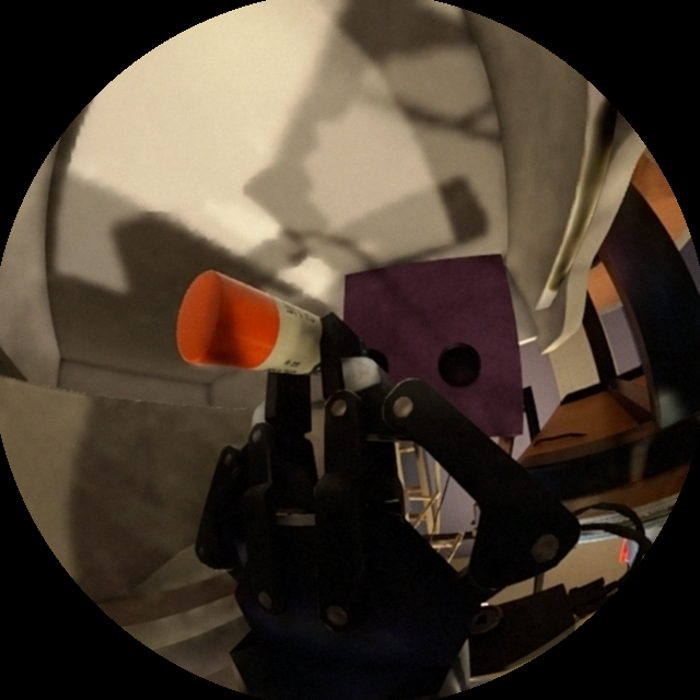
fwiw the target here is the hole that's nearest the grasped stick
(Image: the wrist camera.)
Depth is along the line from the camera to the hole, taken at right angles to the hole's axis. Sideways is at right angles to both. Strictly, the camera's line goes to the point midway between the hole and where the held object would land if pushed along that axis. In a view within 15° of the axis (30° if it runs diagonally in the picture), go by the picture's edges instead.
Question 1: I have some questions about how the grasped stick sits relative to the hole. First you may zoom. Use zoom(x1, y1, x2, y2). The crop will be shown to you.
zoom(230, 240, 440, 450)
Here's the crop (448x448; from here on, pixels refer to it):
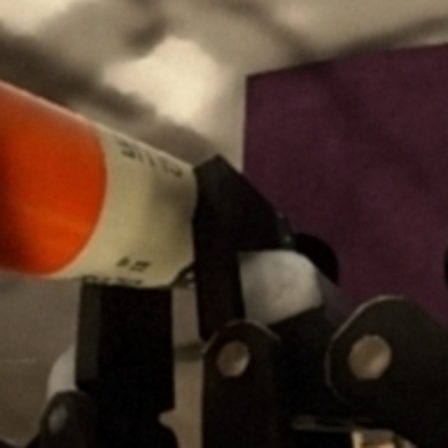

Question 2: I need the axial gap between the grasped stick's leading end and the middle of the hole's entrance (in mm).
24.9 mm

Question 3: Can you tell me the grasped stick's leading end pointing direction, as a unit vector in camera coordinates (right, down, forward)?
[0.44, 0.13, 0.89]

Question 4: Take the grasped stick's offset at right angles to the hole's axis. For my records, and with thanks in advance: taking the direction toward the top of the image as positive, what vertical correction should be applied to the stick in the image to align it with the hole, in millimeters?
-2.3 mm

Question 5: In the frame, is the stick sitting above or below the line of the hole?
Above

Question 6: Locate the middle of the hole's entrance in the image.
x=295, y=275

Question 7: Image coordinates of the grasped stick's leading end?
x=252, y=246

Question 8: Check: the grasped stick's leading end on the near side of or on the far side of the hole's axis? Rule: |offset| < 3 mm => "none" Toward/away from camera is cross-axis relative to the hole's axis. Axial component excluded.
far side

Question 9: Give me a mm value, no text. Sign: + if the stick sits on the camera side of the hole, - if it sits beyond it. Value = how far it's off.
-5.0

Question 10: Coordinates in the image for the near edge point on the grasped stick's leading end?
x=292, y=265

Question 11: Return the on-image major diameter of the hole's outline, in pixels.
88 px

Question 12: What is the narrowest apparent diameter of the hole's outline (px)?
81 px

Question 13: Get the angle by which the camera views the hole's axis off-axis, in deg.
22 degrees

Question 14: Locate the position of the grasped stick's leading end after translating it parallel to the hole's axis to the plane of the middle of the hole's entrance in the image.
x=285, y=262
